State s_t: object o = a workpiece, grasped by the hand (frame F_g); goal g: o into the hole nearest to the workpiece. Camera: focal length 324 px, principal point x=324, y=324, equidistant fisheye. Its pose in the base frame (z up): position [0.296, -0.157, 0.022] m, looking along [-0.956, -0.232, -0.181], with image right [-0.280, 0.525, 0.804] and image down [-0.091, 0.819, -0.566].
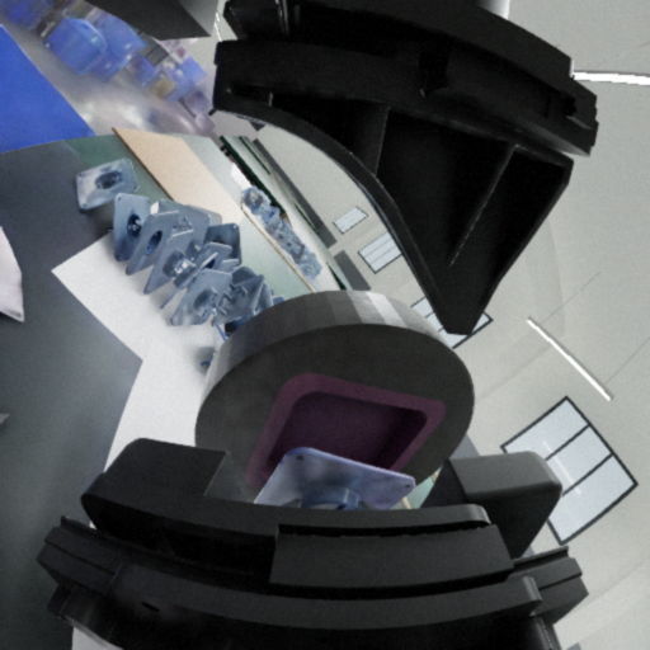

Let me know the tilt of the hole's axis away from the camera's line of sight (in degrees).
53.1°

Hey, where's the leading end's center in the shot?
x=330, y=496

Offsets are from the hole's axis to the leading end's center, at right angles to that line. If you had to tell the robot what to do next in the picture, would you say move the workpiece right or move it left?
I'd say move it right.

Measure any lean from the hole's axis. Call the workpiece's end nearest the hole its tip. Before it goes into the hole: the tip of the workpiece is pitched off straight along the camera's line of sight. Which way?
Away from the lens

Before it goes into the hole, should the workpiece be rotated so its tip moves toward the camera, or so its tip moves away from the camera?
It should be rotated so its tip moves toward the camera.

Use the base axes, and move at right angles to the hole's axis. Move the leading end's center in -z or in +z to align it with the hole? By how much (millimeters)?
+z, 18 mm

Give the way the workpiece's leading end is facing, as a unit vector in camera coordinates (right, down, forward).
[0.03, -0.48, 0.88]

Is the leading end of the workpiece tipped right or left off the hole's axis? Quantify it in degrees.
Right, 9.9°

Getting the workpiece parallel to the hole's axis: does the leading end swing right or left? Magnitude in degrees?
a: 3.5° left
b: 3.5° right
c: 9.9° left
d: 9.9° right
c

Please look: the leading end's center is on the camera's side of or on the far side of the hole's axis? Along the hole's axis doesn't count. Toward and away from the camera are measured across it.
Far side

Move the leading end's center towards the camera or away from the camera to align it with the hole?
Towards

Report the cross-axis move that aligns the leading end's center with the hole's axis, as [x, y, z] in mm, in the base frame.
[7.3, -7.9, 17.8]

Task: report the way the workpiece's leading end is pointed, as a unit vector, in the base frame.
[-0.80, -0.58, 0.13]

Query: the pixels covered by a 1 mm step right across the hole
2.0

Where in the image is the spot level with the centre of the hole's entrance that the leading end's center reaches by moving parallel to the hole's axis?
x=326, y=475

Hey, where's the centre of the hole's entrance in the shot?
x=343, y=451
